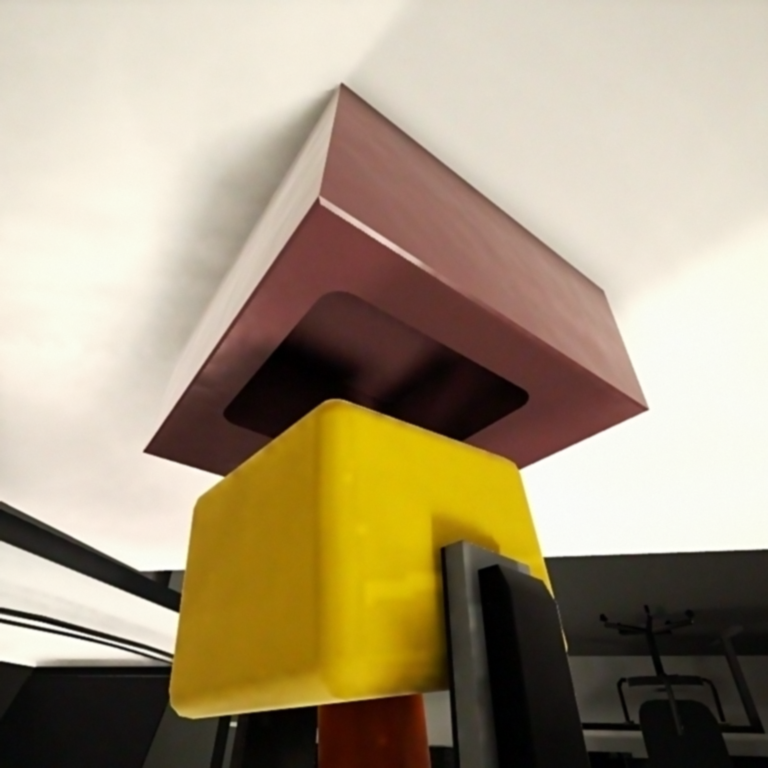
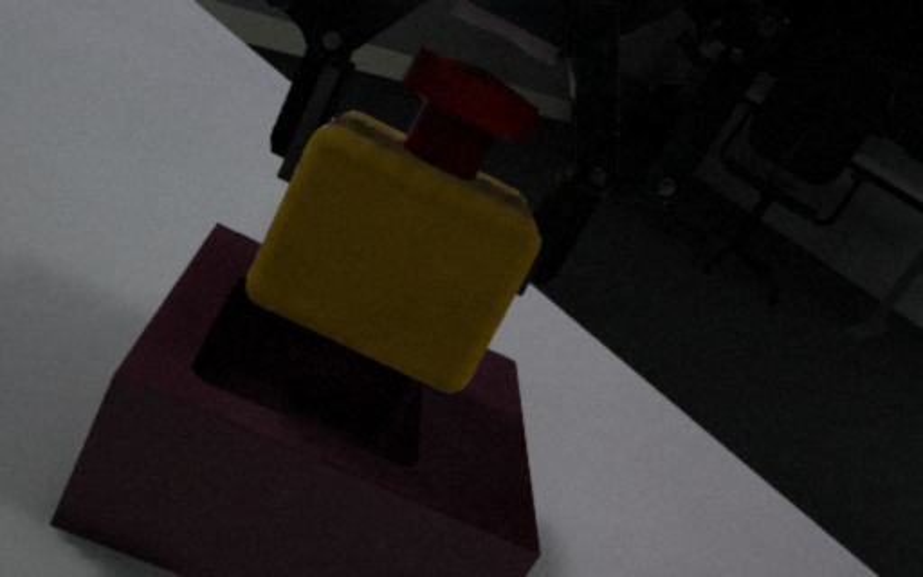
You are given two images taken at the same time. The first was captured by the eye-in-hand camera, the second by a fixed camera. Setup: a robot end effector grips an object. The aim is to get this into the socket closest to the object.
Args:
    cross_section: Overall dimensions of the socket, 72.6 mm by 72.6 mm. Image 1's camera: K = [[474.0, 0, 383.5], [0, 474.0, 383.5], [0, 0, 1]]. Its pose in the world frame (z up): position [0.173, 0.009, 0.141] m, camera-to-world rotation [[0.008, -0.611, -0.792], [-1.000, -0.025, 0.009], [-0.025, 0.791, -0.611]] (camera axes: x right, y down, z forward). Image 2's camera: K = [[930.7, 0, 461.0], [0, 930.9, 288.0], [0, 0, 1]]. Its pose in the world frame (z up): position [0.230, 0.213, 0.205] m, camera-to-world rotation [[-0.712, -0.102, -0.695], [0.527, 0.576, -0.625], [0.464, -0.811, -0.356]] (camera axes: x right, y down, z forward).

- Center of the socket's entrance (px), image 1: [370, 408]
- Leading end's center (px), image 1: [356, 474]
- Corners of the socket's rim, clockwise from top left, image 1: [332, 282], [538, 397], [392, 481], [216, 418]
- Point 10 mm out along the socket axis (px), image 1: [368, 435]
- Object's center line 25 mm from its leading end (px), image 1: [361, 563]
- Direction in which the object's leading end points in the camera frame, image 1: [-0.09, -0.83, 0.55]
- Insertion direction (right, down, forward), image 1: [0.03, -0.79, 0.61]
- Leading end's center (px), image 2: [361, 318]
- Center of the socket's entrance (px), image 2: [321, 364]
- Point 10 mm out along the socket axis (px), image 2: [333, 339]
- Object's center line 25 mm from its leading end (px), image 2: [395, 249]
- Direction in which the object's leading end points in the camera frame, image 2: [-0.45, 0.86, 0.23]
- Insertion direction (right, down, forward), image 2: [-0.46, 0.81, 0.36]
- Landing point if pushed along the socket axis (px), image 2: [333, 371]
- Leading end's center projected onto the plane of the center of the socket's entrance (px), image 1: [360, 413]

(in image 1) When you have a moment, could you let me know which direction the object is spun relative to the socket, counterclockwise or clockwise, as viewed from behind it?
Clockwise

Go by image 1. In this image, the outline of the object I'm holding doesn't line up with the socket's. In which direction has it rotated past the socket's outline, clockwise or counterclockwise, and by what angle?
Clockwise, 5°.

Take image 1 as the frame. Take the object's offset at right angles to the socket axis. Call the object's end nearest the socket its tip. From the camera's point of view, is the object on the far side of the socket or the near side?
The far side

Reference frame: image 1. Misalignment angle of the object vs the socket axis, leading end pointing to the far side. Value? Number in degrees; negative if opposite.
-4

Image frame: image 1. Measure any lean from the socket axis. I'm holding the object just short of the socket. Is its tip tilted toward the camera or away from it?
Toward the camera.

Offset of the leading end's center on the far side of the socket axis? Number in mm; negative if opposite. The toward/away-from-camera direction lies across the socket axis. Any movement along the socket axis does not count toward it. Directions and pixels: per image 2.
0

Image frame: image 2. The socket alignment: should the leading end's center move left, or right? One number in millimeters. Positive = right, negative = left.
-5

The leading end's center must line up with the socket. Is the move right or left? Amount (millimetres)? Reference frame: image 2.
5 mm left

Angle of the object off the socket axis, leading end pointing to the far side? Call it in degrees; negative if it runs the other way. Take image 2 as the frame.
-8

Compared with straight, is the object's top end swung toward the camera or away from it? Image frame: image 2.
The top end is swung away from the camera.
